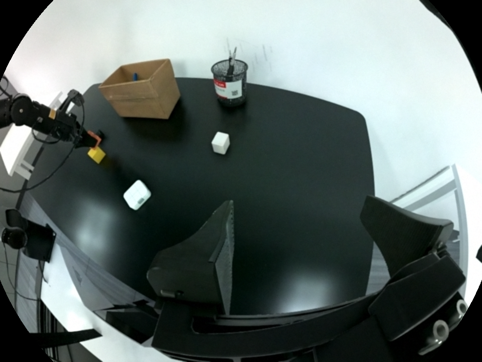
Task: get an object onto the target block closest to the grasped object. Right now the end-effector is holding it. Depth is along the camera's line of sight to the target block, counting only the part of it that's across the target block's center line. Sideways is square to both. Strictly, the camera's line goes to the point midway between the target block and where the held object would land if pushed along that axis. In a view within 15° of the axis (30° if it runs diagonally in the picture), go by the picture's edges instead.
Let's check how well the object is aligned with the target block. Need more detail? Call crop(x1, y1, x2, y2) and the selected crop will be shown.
crop(50, 100, 150, 200)
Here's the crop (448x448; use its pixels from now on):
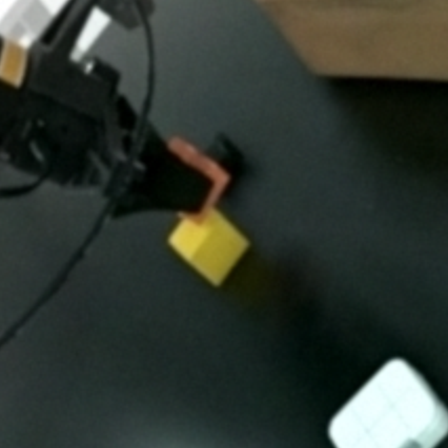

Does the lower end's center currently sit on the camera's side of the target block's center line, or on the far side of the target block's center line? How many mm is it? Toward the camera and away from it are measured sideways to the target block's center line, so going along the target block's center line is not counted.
Hard to tell from this view: probably between 11 mm to the camera's side and 0 mm. A closer look or another angle would help.

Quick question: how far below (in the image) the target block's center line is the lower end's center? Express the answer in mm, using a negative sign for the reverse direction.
-20
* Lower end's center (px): (205, 193)
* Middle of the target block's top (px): (194, 228)
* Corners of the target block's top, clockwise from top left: (201, 197), (222, 215), (188, 261), (168, 240)
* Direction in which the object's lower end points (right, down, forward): [0.10, 0.26, 0.96]
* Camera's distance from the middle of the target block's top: 54.8 cm
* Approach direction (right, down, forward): [0.02, 0.42, 0.91]
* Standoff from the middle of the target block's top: 12 mm
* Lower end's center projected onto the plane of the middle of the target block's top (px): (215, 204)
